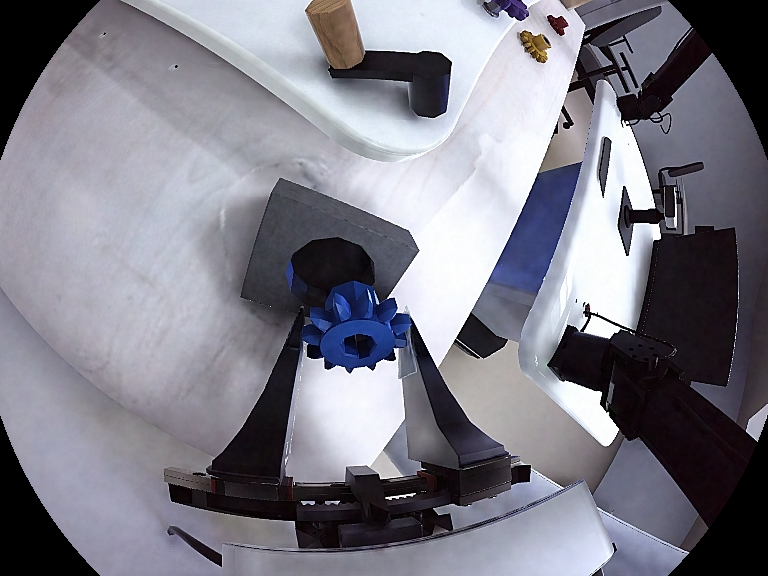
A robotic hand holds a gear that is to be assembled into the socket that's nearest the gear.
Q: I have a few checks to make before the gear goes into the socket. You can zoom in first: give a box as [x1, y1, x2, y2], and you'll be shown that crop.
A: [210, 210, 440, 440]
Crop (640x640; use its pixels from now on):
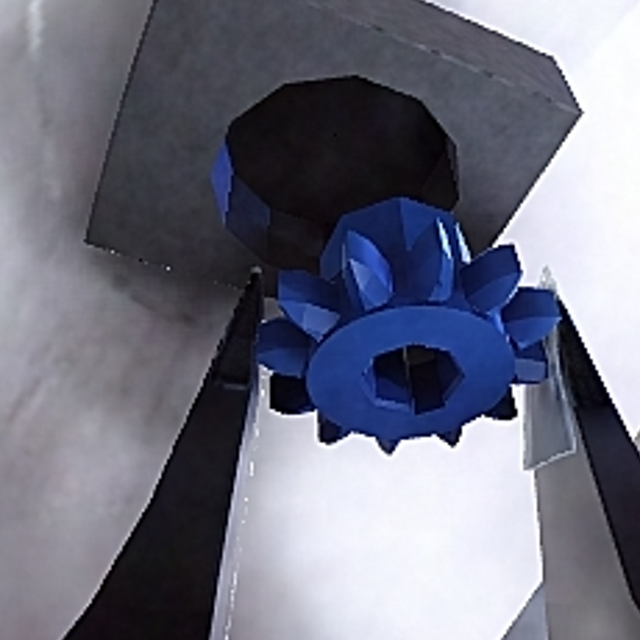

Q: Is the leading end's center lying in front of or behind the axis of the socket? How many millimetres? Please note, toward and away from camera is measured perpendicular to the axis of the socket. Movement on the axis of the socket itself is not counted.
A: Behind, 12.1 mm

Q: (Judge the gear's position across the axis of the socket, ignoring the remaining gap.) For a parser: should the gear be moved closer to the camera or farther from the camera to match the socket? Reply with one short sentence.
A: It should be moved closer to the camera.

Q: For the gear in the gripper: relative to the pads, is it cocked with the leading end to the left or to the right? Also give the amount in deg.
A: 0°

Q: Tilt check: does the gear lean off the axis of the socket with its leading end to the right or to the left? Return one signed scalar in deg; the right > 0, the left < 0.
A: 0

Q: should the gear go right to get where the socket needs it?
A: no

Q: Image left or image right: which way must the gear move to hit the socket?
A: Image left
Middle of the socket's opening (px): (336, 187)
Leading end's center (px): (395, 255)
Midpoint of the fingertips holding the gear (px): (401, 295)
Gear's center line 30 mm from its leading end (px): (412, 379)
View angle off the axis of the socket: 36°
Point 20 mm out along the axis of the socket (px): (338, 259)
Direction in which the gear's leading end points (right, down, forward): [-0.17, -0.63, 0.76]
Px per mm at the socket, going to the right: 5.4
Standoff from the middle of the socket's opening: 6.3 mm
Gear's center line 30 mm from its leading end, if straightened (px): (411, 378)
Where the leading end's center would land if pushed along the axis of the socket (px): (392, 233)
